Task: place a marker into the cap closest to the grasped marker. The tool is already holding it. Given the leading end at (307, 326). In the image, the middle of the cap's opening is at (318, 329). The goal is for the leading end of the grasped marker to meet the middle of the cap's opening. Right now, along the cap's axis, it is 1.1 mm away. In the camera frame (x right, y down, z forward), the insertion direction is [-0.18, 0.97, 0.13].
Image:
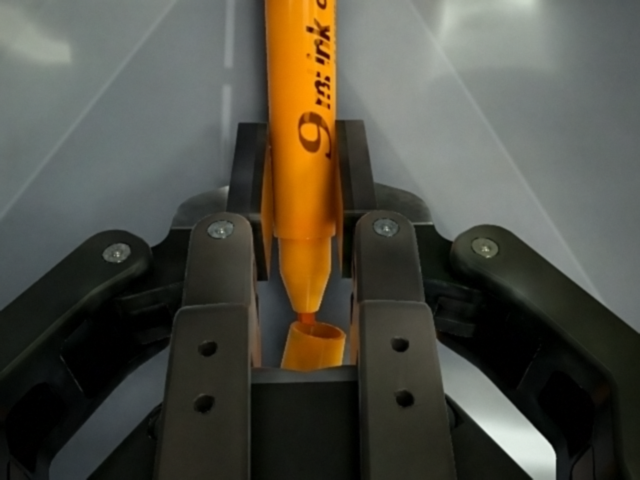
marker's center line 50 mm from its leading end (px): (304, 145)
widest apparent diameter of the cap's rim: 48 px
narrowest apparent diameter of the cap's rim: 14 px
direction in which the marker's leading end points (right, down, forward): [0.01, 0.99, 0.15]
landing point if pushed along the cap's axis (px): (307, 330)
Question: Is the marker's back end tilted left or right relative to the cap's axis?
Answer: left
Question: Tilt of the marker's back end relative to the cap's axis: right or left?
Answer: left
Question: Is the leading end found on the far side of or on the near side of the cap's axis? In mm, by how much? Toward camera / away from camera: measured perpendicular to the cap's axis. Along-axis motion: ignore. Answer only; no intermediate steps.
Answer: near side, 2.4 mm
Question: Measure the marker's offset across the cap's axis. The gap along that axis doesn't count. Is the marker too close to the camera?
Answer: Yes.
